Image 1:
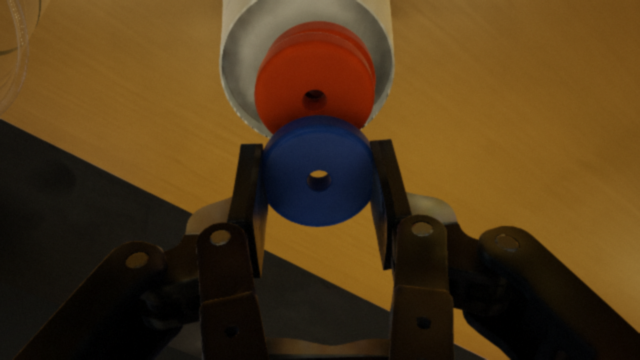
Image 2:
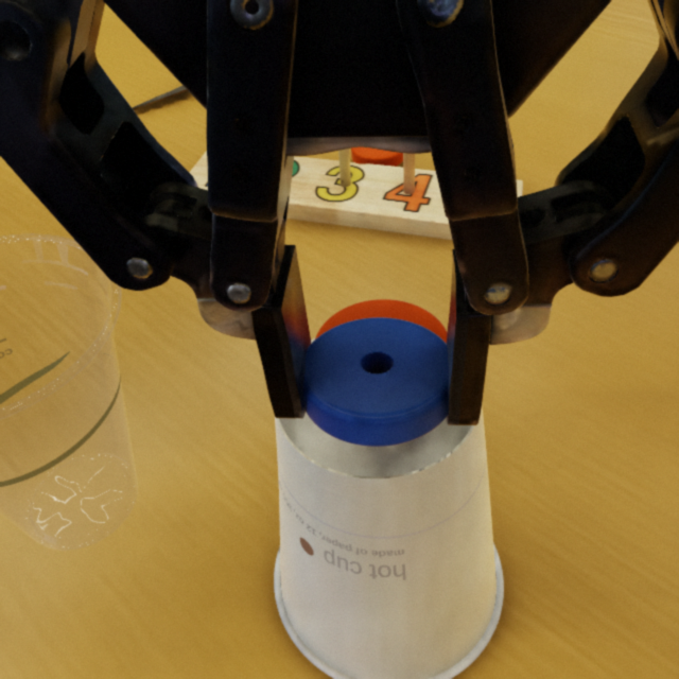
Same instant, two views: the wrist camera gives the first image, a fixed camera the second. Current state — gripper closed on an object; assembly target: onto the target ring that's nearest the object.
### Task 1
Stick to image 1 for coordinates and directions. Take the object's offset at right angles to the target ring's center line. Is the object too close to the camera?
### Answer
No.
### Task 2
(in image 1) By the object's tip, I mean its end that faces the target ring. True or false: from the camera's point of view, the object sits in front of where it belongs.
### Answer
False
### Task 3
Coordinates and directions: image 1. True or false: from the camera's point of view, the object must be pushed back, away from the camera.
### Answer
False
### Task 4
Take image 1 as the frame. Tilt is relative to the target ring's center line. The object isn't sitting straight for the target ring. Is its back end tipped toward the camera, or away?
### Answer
Toward
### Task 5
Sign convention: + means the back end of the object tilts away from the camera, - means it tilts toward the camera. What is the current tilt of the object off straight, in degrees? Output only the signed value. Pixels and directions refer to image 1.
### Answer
-6
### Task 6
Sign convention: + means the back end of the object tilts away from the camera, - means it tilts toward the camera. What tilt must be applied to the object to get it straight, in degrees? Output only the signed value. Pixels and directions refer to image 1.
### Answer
+6
